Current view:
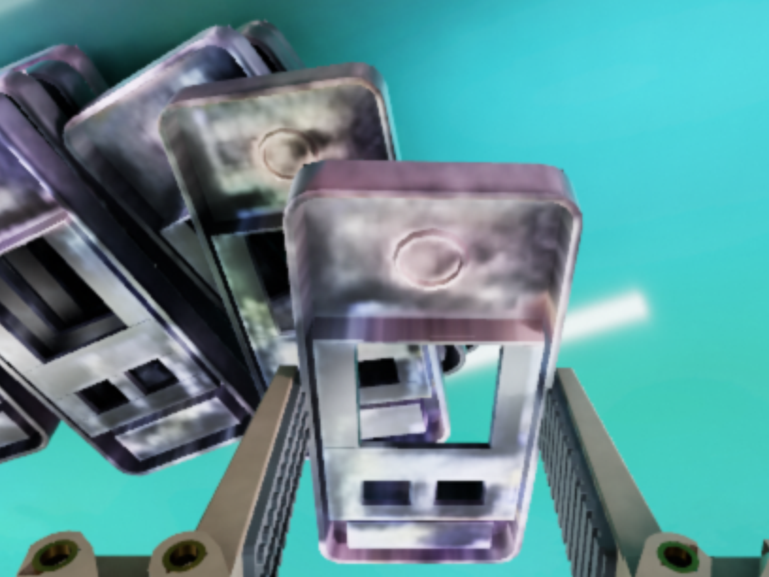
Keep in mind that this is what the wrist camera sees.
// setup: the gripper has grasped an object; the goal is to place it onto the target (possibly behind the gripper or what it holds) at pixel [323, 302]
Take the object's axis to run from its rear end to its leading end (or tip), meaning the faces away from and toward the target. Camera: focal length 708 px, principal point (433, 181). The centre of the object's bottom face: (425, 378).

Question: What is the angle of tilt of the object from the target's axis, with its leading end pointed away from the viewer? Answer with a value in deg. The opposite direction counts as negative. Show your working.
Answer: If it were straight, the object would be seen about 46° from end-on
It's seen about 50° from end-on
Its rear end leans 50 - 46 = 4° away from the viewer, so its leading end points toward the viewer
Answer: -4
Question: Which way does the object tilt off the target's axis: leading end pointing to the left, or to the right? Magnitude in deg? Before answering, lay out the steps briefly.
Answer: Leading end at (425, 378)
10 mm back along its center line: (425, 412)
If it were straight, that would be at (425, 410)
The difference has a component of 0.7 px to the right
At about 4.25 px/mm, that's 0.7 / 4.25 = 0.2 mm
Its rear end leans asin(0.2 / 10) = 1° that way, so its leading end points to the left
Answer: 1 degree left
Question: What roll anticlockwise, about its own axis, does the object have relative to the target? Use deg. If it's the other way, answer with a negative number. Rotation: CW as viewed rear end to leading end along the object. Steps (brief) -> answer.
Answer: Across its leading end, its midline runs from (312, 377) to (537, 379)
Matched to the target, that would run from (315, 391) to (538, 366)
So it's rolled about 10° clockwise
Answer: -10
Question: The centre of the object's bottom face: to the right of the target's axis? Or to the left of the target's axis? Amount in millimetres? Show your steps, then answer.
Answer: Leading end at (425, 378), target at (323, 302)
Gap along the axis ≈ 28.6 mm
Pushed straight on, it lands at (425, 302)
Its miss has a component of 101.5 px to the right
Scale that way ≈ 3.57 px/mm
Offset = 101.5 / 3.57 = 28.4 mm
Answer: 28.4 mm right
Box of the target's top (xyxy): [144, 71, 455, 464]
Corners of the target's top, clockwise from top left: (144, 105), (379, 71), (455, 446), (284, 464)
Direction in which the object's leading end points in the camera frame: [-0.02, -0.57, 0.82]
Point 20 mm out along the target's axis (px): (314, 353)
